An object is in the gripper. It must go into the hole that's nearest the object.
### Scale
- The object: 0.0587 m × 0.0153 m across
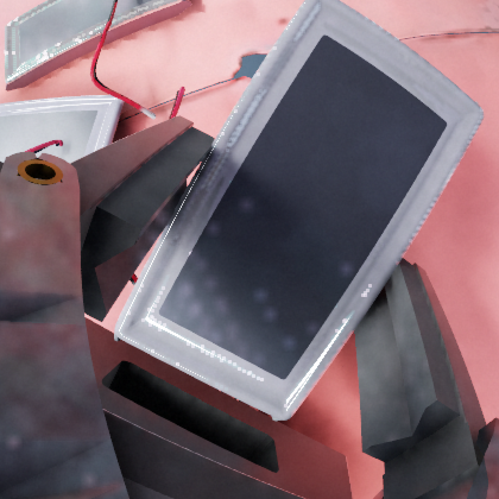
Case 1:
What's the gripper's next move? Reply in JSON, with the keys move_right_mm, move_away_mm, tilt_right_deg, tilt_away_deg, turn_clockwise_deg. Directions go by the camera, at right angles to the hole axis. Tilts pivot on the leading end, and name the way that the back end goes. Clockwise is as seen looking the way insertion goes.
{"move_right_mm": 5.6, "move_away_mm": -5.4, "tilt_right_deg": 2, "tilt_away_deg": -8, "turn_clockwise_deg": 3}

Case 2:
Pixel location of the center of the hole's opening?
(196, 415)

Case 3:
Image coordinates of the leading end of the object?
(197, 381)

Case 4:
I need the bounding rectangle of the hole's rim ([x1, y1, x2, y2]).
[102, 361, 277, 472]

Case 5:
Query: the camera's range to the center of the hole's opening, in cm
12.3 cm

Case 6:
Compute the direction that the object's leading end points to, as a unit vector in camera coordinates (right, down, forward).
[-0.50, 0.81, 0.33]

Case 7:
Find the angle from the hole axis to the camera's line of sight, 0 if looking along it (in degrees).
52°

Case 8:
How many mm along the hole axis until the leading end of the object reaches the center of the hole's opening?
7 mm

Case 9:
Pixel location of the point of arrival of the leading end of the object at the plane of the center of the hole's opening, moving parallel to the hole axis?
(187, 396)

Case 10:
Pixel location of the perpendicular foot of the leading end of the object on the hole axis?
(207, 400)

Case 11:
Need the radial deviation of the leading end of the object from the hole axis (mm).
8 mm
